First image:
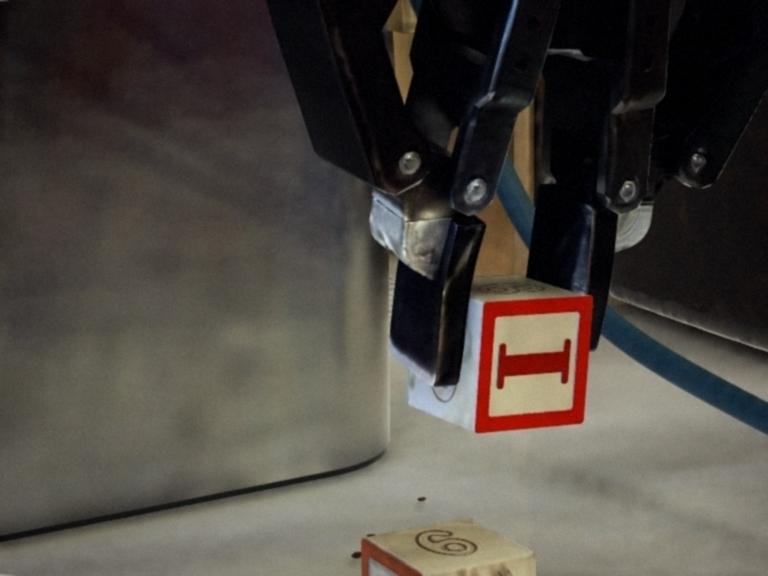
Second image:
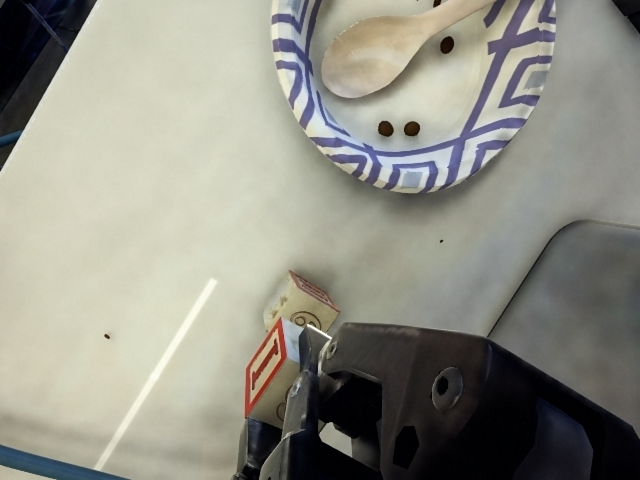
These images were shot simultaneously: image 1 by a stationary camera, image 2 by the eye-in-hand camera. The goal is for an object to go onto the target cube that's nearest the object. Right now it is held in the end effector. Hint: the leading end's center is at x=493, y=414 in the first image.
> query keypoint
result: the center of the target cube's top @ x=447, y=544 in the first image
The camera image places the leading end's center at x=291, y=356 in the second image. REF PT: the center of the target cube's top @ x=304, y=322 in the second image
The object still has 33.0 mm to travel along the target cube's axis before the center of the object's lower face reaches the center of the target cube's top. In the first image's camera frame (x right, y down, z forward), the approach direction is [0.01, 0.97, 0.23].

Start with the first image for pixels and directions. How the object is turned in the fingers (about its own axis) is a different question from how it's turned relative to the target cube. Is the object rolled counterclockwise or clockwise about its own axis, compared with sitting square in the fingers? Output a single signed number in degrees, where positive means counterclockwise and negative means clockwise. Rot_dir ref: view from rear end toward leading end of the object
-2
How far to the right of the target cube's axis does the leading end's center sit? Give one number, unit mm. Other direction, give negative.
10.6
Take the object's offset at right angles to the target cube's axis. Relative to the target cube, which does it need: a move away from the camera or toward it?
away
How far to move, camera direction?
4.5 mm away from the camera.
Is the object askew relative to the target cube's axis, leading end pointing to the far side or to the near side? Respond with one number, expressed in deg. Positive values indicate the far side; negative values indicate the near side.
-4
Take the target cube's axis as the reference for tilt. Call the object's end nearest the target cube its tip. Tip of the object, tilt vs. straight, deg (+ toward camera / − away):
4°
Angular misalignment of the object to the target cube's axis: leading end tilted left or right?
Left
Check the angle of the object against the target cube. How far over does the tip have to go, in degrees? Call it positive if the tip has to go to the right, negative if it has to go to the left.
+3°
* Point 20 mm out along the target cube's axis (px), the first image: x=447, y=462
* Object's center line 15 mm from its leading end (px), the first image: x=497, y=350
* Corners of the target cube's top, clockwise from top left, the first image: x=359, y=536, x=471, y=516, x=537, y=553, x=422, y=575
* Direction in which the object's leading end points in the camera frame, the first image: [-0.05, 0.98, 0.17]
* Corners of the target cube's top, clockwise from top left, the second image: x=297, y=285, x=341, y=312, x=311, y=356, x=265, y=331
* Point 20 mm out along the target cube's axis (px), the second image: x=311, y=339
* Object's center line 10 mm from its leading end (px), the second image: x=294, y=369
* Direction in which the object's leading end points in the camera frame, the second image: [-0.19, -0.28, 0.94]
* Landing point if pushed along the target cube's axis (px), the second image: x=283, y=324
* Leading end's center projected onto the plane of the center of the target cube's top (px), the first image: x=493, y=551
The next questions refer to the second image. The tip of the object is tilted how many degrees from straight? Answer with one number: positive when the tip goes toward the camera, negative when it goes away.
+4°
